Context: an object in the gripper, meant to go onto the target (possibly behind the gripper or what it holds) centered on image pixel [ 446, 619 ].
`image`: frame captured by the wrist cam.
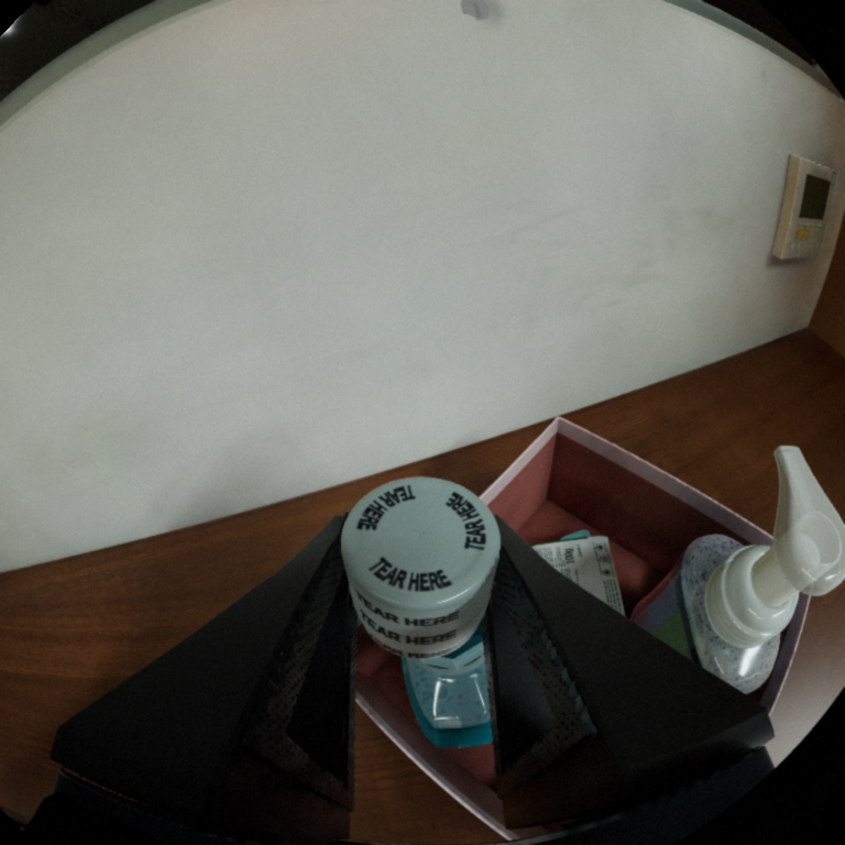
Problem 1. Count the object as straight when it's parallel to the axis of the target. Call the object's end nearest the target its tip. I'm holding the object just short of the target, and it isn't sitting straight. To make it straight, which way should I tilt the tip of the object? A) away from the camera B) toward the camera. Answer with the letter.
A

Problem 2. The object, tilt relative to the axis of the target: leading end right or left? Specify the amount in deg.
Left, 9.6°

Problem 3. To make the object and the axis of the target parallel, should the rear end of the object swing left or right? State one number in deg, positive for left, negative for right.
9.6

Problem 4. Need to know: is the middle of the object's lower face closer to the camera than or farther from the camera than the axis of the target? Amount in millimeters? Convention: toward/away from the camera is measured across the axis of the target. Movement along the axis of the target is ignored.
Farther, 3.7 mm
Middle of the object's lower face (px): (420,602)
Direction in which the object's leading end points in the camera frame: [0.00, 0.77, 0.64]
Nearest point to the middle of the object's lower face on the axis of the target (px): (442,608)
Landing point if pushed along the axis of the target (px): (426,613)
